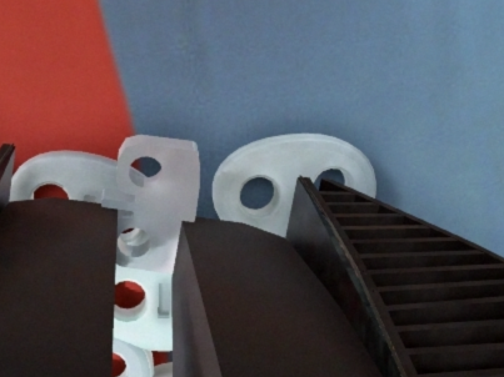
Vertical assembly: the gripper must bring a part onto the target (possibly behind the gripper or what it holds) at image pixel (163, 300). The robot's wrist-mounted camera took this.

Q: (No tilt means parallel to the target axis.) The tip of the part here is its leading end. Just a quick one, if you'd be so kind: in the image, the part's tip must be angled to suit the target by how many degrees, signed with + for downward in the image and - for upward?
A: +15°
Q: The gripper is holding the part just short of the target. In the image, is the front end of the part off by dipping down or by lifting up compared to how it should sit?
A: up
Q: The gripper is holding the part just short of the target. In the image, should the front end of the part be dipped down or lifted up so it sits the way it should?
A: down
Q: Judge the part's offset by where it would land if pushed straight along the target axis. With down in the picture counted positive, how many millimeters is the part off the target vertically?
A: -15.2 mm
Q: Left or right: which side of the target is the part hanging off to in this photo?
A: left
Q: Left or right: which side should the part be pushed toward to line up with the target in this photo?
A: right
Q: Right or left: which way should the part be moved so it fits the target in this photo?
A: right
